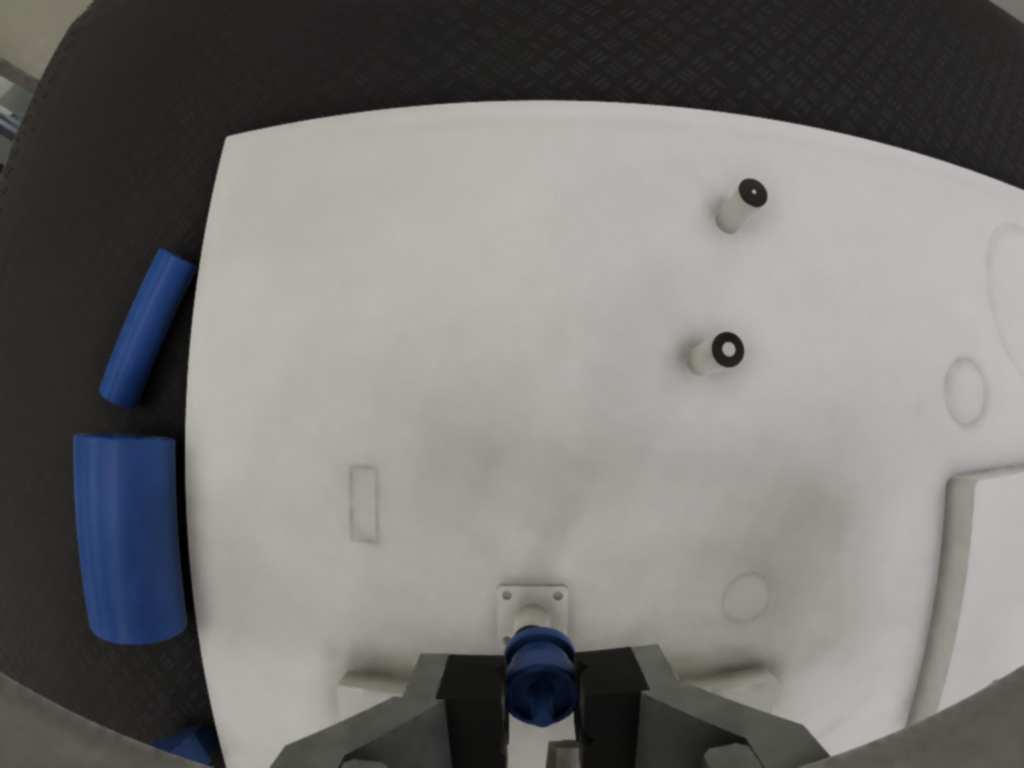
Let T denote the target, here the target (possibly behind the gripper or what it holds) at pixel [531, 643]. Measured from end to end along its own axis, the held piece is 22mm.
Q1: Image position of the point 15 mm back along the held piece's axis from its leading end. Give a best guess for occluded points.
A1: (541, 696)
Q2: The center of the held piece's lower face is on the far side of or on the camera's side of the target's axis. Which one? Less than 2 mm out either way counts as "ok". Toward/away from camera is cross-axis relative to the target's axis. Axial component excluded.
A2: ok
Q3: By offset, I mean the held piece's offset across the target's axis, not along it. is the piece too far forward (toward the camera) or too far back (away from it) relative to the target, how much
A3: too far forward, 1.4 mm
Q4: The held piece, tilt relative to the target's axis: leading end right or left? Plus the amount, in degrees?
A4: 1 degree left
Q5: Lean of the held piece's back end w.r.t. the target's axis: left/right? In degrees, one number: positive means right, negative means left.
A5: 1
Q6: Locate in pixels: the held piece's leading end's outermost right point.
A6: (576, 656)
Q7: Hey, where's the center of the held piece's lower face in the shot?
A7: (539, 657)
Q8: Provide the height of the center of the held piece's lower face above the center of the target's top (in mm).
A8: 10.3
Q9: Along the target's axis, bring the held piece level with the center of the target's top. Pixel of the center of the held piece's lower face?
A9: (539, 637)
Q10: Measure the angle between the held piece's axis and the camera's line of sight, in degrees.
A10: 29
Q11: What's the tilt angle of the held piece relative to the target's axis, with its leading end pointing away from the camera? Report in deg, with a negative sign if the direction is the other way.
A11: -3
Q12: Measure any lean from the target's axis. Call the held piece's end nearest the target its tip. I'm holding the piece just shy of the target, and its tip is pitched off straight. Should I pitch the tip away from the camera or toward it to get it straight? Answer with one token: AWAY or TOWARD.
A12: AWAY
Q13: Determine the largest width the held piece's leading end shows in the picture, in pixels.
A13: 73
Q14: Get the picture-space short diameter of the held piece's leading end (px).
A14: 61
